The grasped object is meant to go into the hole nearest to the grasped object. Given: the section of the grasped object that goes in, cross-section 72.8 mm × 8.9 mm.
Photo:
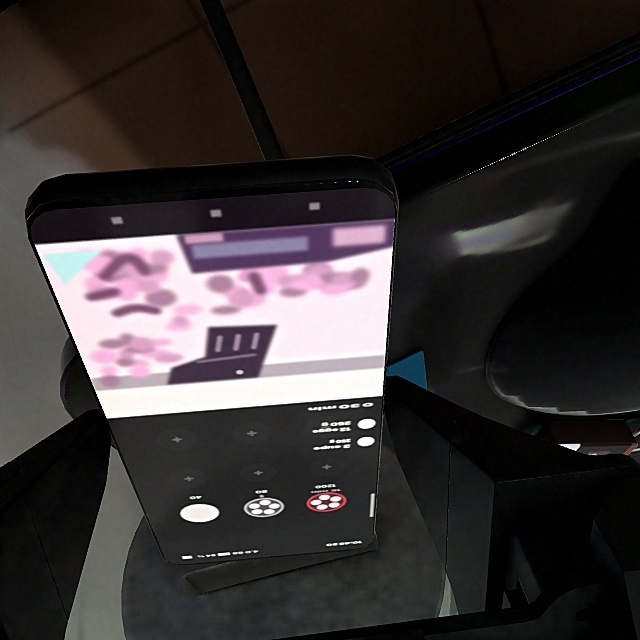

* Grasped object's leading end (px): (269, 548)
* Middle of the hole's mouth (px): (278, 562)
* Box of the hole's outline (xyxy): [181, 528, 376, 596]
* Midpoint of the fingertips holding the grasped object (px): (252, 402)
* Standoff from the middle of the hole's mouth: 13.4 mm
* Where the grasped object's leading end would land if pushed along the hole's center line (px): (278, 562)
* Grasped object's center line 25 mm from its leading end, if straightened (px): (251, 519)
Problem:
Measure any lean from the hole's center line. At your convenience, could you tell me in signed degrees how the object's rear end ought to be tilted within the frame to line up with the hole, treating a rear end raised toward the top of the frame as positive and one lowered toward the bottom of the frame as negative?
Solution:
-3°
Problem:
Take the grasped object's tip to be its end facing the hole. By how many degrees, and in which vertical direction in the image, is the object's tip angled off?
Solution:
3° down
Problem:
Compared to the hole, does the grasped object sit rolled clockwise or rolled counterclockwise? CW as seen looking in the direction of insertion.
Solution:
Clockwise
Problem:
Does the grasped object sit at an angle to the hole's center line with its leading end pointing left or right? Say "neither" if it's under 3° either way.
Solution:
Left
